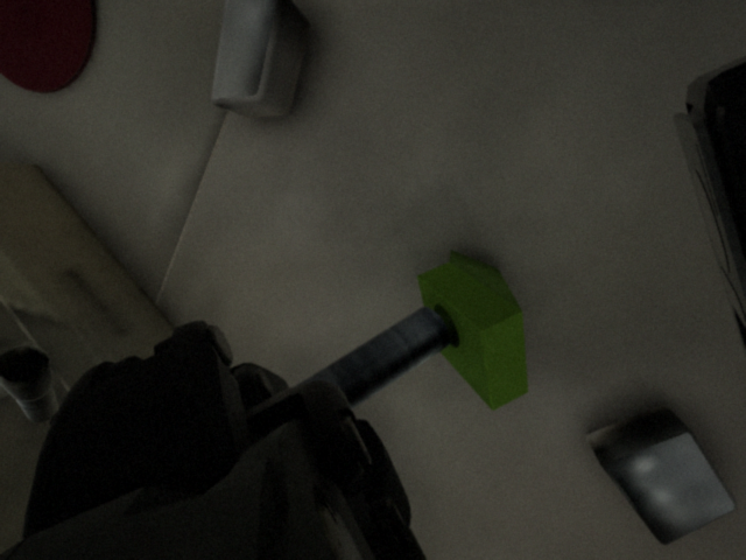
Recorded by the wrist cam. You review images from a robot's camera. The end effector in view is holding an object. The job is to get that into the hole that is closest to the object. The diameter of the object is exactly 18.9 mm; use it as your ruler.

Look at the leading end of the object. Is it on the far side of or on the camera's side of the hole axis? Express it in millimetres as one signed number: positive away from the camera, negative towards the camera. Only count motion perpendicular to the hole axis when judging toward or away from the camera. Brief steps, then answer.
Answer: Leading end at (438, 324), hole at (446, 325)
Gap along the axis ≈ 3.5 mm
Pushed straight in, it lands at (445, 320)
Its miss has a component of 1.7 px towards the camera
Scale that way ≈ 0.76 px/mm
Offset = 1.7 / 0.76 = 2.2 mm
=> -2.2

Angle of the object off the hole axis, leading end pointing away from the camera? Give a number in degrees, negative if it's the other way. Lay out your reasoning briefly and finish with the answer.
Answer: If it were straight, the object would be seen about 73° from end-on
It's seen about 66° from end-on
Its rear end leans 73 - 66 = 7° towards the camera, so its leading end points away from the camera
=> 7

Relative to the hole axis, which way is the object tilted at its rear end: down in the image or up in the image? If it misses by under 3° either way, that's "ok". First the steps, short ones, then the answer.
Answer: Leading end at (438, 324)
30 mm back along its center line: (378, 362)
If it were straight, that would be at (372, 354)
The difference has a component of 9.5 px down in the image
At about 2.6 px/mm, that's 9.5 / 2.6 = 3.7 mm
Its rear end leans asin(3.7 / 30) = 7° that way, so its leading end points up in the image
=> Down
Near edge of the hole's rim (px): (453, 322)
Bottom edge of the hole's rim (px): (457, 347)
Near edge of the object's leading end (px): (446, 319)
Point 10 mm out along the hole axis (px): (425, 335)
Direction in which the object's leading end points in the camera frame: [0.83, -0.46, 0.32]
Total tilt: 10°
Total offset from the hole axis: 3.0 mm
